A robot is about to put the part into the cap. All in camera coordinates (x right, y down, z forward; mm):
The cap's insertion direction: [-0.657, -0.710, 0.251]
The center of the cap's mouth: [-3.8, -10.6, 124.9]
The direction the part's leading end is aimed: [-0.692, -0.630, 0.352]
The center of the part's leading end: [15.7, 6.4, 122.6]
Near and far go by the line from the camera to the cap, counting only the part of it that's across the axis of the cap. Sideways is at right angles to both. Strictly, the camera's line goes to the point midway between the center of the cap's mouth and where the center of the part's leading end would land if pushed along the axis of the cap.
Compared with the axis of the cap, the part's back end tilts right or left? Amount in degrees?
right, 5°

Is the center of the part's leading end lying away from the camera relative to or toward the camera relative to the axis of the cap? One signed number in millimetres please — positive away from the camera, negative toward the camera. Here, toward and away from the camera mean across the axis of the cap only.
4.3

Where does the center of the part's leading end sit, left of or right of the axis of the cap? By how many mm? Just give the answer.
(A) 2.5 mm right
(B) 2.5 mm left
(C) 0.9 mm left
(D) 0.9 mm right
A

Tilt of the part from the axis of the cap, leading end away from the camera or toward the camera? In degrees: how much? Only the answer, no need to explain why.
away, 6°
